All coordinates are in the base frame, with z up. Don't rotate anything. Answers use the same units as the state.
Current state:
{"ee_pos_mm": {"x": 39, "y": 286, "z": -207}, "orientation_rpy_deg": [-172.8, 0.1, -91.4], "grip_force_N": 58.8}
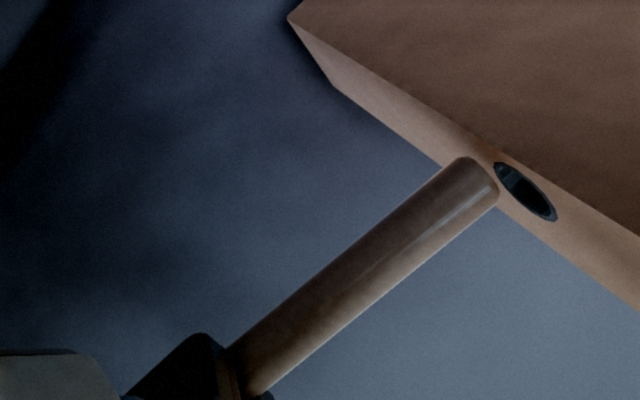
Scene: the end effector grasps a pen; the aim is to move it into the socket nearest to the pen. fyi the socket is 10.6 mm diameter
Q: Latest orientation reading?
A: [-172.8, 0.1, -91.4]
